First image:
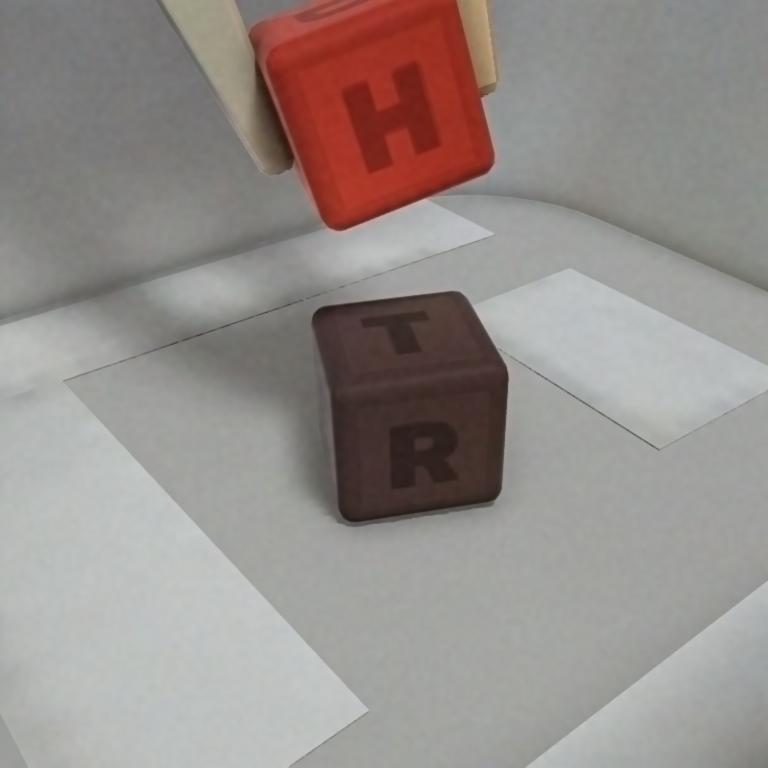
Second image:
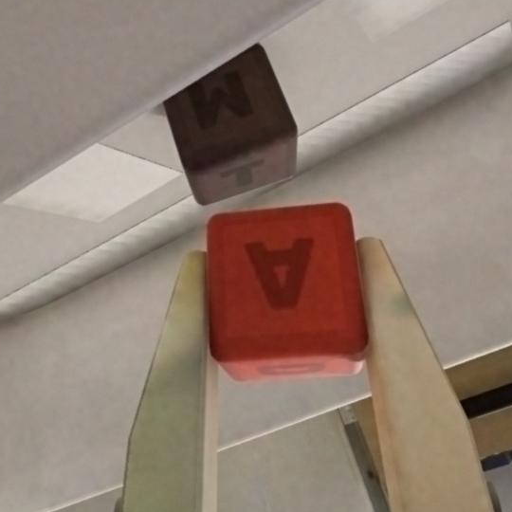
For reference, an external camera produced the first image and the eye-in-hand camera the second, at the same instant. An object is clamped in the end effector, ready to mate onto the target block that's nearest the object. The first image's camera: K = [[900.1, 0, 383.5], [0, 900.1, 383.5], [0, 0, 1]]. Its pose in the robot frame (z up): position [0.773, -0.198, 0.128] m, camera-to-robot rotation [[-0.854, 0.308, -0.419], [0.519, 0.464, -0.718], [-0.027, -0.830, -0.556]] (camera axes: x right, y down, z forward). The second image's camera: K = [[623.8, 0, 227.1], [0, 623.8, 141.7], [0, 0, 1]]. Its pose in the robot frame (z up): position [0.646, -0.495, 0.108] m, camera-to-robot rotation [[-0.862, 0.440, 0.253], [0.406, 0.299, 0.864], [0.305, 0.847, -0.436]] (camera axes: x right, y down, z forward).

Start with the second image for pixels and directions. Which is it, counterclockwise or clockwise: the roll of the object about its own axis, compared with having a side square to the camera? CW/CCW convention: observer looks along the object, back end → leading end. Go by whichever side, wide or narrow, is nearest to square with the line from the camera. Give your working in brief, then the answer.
Across its leading end, its midline runs from (217, 234) to (345, 223)
Square to the camera, that would run from (217, 233) to (345, 224)
So it's rolled about 2° counterclockwise
Answer: counterclockwise
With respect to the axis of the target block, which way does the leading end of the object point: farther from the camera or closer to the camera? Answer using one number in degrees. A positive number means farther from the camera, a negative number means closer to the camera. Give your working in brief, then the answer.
If it were straight, the object would be seen about 73° from end-on
It's seen about 69° from end-on
Its back end leans 73 - 69 = 4° closer to the camera, so its leading end points farther from the camera
Answer: 4
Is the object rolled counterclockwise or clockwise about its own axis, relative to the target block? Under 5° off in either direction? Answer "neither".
neither
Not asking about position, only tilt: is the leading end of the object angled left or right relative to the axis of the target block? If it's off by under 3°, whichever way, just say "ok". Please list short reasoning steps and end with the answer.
Leading end at (281, 229)
30 mm back along its center line: (291, 349)
If it were straight, that would be at (324, 344)
The difference has a component of 33.2 px left
At about 4.26 px/mm, that's 33.2 / 4.26 = 7.8 mm
Its back end leans asin(7.8 / 30) = 15° that way, so its leading end points right
Answer: right
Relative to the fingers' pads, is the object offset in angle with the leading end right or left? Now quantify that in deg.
0°
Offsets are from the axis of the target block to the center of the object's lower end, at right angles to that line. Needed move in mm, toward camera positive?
-17.0 mm
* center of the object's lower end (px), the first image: (395, 181)
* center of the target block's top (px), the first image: (404, 332)
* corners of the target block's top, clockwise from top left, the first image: (313, 303), (462, 286), (507, 364), (335, 387)
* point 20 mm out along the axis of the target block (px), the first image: (403, 239)
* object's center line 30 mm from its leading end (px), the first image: (347, 29)
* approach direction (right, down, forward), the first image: [0.03, 0.83, 0.56]
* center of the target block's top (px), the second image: (246, 174)
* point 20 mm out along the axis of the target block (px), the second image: (268, 235)
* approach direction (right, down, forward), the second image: [-0.30, -0.85, 0.44]
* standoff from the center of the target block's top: 24.6 mm
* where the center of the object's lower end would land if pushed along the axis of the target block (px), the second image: (250, 147)
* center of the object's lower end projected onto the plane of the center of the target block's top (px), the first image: (397, 290)
